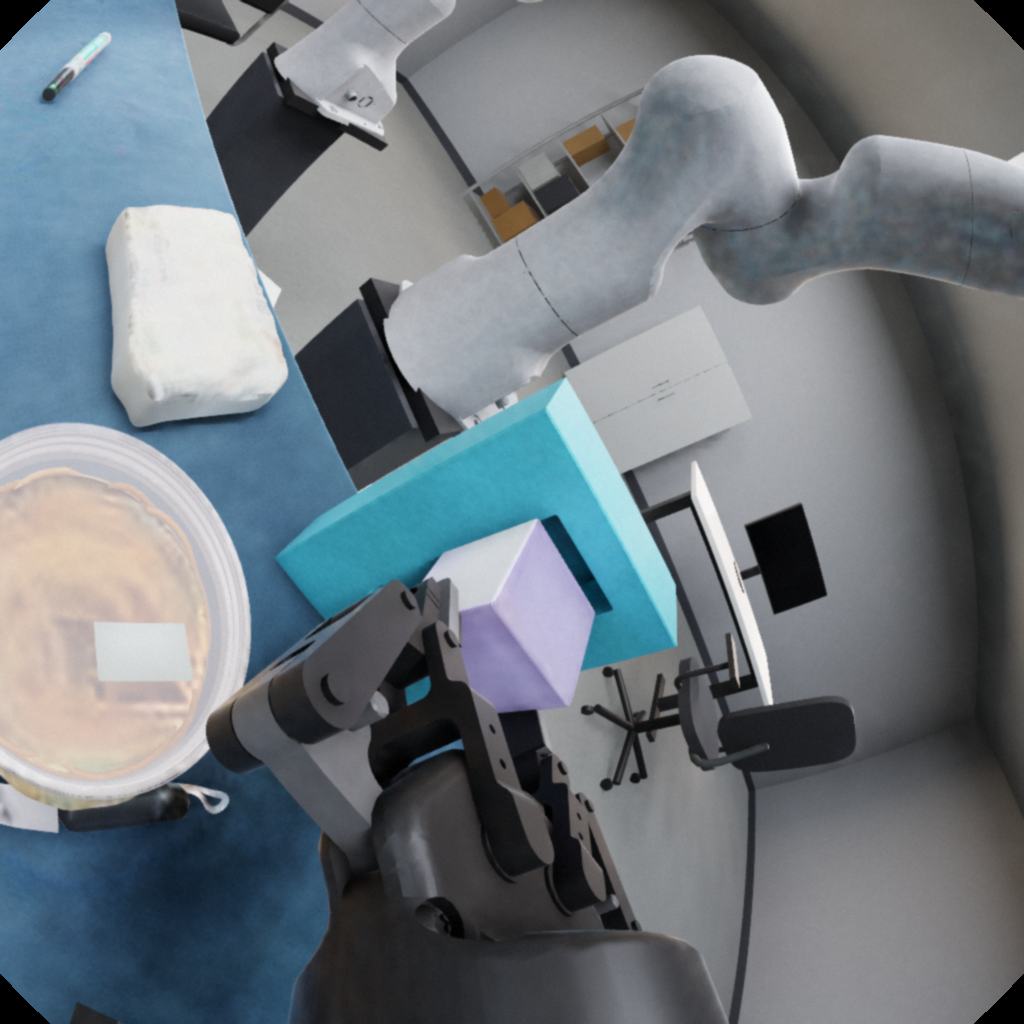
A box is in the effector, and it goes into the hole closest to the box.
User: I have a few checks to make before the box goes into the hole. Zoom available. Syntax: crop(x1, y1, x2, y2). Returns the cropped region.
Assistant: crop(320, 390, 690, 760)
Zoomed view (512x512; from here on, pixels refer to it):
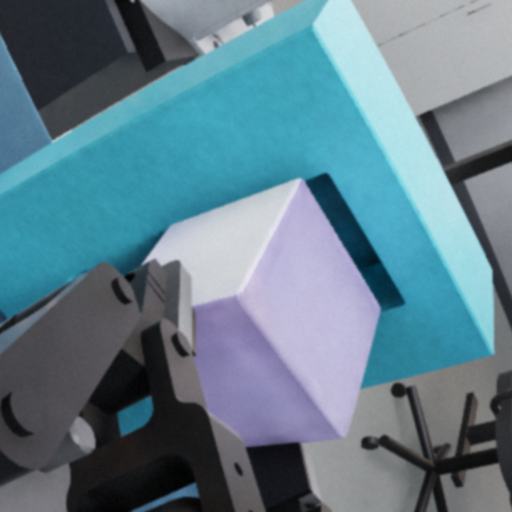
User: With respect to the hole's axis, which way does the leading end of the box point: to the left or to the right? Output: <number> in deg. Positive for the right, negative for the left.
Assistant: 3
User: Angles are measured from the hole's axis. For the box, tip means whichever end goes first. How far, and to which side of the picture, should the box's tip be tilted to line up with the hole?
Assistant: 3° to the left
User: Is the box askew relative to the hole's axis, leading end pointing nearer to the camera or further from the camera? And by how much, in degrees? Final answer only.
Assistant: 3° nearer
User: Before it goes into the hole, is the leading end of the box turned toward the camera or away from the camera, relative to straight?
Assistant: toward
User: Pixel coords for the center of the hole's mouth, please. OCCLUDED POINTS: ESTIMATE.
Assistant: [296, 267]
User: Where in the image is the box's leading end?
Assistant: [274, 265]
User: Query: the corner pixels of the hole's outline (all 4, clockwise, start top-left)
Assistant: [187, 228], [327, 171], [406, 304], [271, 342]
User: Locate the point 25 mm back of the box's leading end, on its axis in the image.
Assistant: [247, 320]
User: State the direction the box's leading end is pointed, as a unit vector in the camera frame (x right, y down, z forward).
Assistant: [0.31, -0.51, 0.80]
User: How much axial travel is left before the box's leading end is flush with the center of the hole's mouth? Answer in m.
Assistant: 0.0024 m
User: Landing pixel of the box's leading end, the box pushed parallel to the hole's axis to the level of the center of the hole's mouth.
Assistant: [276, 260]
